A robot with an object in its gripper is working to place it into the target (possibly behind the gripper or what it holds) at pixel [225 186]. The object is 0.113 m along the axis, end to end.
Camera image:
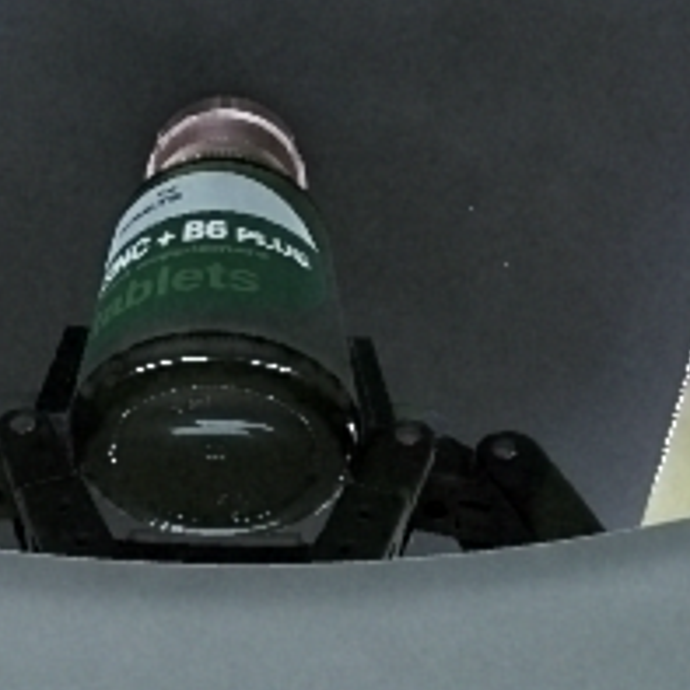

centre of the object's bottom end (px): x=223, y=203
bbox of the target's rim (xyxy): [153, 117, 297, 251]
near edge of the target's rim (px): x=226, y=116
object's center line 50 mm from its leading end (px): x=220, y=291
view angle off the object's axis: 29 deg
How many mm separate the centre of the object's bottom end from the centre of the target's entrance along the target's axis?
Can't tell exactly at this size: roughly 1 to 29 mm. A closer look would help.
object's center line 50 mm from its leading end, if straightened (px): x=222, y=275
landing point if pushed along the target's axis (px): x=223, y=198
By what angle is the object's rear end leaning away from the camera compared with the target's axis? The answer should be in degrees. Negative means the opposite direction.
+6
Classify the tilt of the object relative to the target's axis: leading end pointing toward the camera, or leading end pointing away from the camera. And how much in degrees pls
toward, 6 deg
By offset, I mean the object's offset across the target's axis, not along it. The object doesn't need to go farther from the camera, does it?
No, it doesn't.
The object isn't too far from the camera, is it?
Yes, it is.
